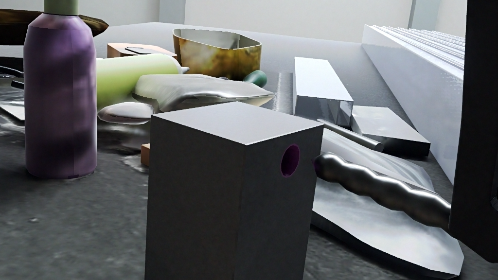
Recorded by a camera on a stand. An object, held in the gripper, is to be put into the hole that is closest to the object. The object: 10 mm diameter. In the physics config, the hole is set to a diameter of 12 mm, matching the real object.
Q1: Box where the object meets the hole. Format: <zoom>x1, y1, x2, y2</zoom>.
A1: <zoom>270, 90, 410, 230</zoom>
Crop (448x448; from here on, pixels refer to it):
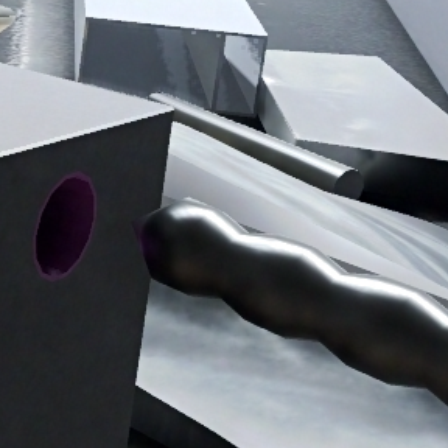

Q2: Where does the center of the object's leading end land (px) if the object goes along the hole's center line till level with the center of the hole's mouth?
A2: (77, 205)

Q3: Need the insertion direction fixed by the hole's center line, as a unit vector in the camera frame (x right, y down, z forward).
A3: [-0.78, -0.24, 0.58]

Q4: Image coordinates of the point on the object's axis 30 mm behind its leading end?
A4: (369, 322)

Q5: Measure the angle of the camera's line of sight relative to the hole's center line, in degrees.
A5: 60°

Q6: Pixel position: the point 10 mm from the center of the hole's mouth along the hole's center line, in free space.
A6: (140, 250)

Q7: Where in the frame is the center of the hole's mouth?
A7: (65, 226)

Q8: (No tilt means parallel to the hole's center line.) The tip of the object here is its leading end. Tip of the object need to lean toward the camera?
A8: Yes

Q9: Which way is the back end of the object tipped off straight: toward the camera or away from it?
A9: The back end is tipped toward the camera.

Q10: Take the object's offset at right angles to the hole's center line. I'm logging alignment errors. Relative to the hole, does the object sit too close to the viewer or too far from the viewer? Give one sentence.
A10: It sits too far from the viewer.

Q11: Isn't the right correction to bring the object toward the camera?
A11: Yes

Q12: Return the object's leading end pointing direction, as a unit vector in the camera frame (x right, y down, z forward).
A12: [-0.72, -0.31, 0.62]

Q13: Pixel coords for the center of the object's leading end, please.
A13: (130, 221)
